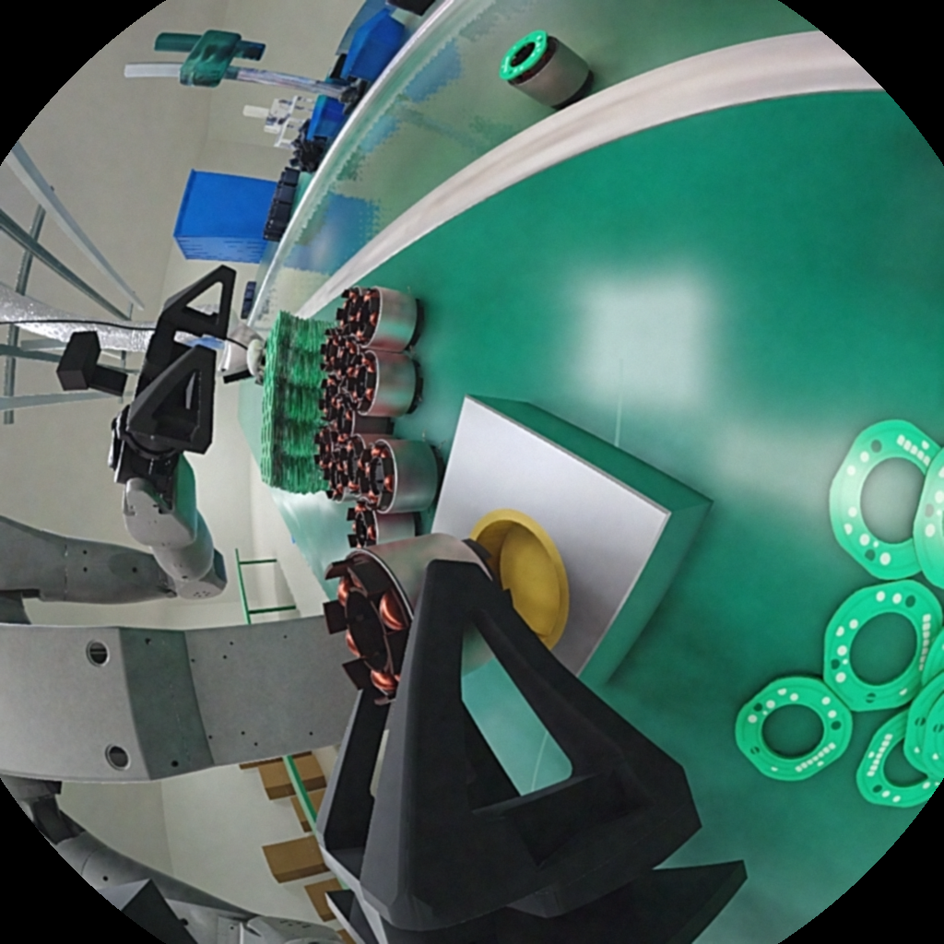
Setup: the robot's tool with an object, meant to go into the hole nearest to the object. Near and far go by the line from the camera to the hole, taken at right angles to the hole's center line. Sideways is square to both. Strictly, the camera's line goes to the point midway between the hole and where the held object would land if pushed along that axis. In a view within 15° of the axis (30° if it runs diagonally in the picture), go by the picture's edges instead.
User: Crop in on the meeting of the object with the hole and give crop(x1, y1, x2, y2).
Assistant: crop(300, 380, 680, 760)
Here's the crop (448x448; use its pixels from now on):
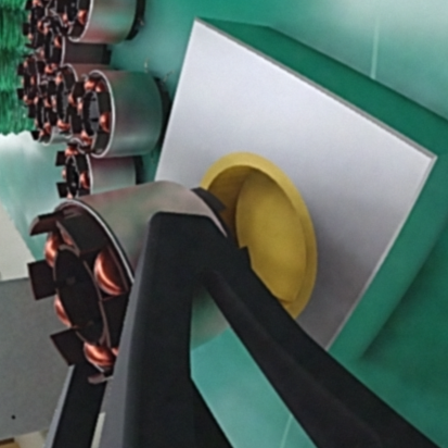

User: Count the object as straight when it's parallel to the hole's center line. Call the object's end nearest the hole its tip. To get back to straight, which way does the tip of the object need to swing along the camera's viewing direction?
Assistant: Toward the camera

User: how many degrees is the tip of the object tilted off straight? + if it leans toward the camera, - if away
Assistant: -5°

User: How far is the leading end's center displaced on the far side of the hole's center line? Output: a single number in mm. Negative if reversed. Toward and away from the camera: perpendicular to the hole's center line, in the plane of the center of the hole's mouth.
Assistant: -3.2

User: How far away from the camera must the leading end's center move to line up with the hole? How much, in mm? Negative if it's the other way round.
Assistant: 3.2

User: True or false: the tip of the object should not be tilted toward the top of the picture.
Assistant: True

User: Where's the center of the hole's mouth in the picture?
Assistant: (246, 242)

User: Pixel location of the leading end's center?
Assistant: (196, 255)

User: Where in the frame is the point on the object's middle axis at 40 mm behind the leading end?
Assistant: (65, 299)

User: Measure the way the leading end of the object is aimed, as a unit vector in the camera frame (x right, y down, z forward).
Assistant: [0.73, -0.07, 0.68]

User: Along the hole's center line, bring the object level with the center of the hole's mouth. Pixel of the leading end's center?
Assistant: (252, 241)

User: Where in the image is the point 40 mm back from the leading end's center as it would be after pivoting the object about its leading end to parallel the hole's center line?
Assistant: (56, 284)

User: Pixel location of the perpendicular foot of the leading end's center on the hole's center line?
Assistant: (190, 256)
